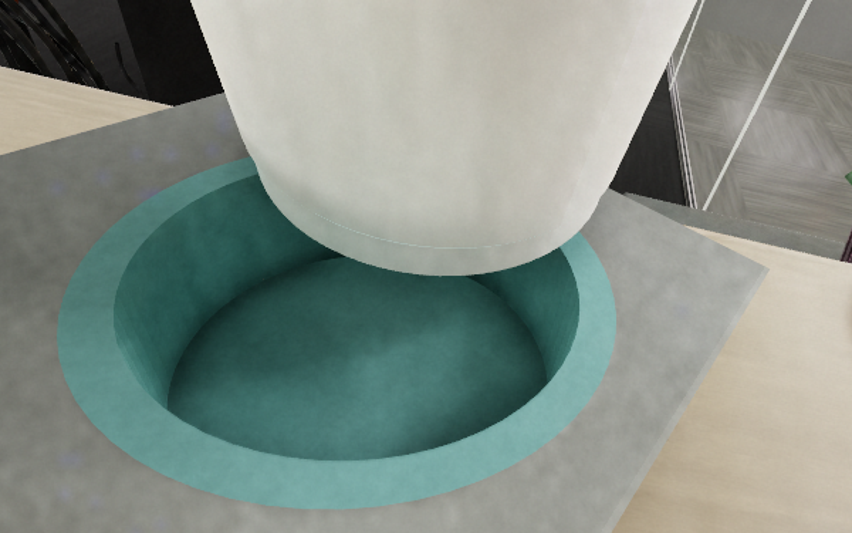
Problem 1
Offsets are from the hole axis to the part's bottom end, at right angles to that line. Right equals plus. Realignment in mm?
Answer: -11.2 mm
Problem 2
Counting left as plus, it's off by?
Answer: -11.2 mm
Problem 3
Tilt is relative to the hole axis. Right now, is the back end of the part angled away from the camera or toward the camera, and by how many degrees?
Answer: Toward the camera, 10 degrees
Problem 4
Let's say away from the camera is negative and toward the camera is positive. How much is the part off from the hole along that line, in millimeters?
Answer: -29.2 mm
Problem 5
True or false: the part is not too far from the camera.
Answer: False
